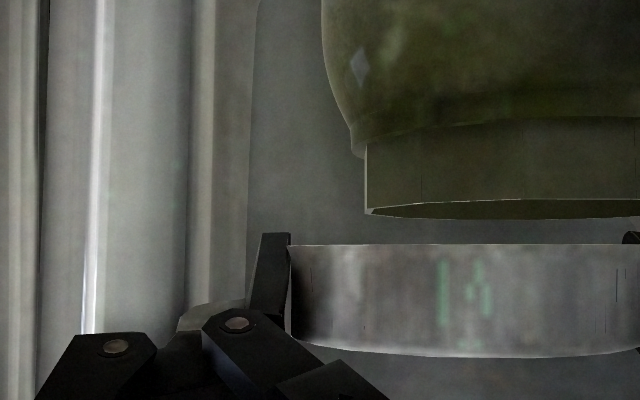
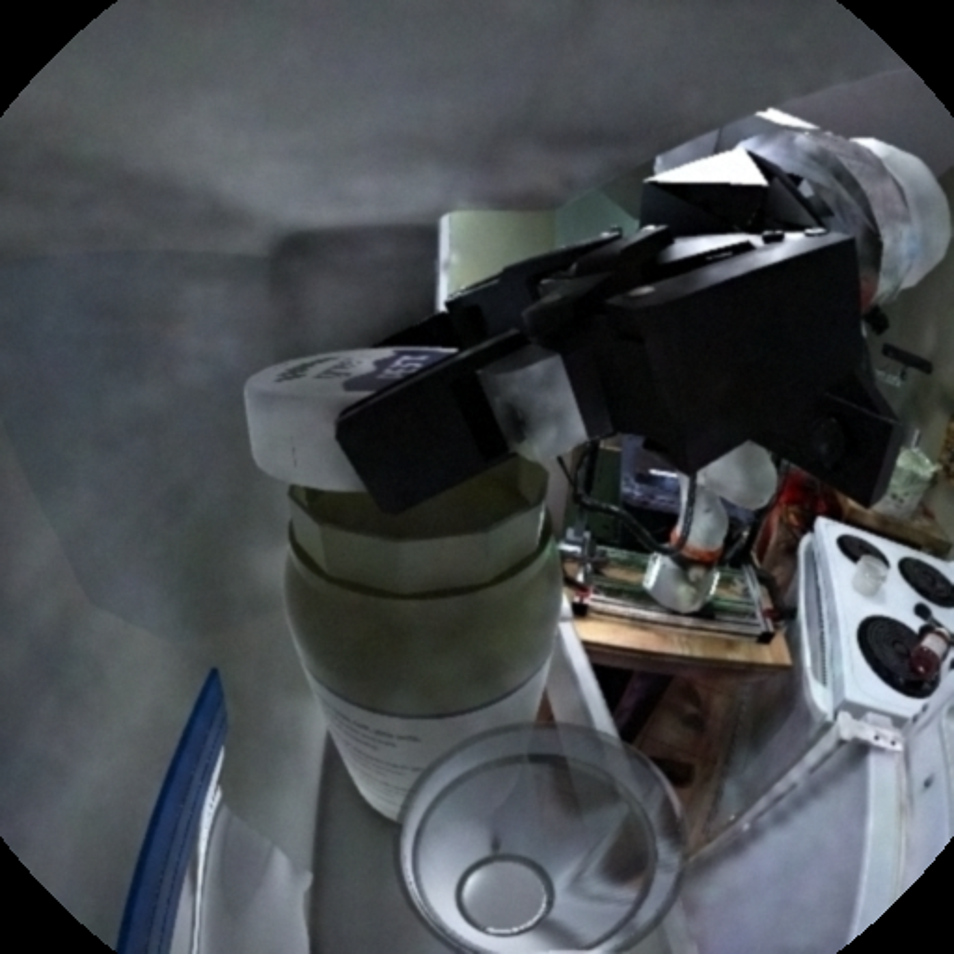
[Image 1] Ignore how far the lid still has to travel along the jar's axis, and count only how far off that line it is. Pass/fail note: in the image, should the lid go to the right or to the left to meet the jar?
To the right
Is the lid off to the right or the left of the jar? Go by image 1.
It's off to the left.
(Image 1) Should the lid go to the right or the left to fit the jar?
It should go to the right.
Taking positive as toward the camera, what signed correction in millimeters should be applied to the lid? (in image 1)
+4.2 mm
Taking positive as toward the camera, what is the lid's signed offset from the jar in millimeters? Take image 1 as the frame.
-4.2 mm
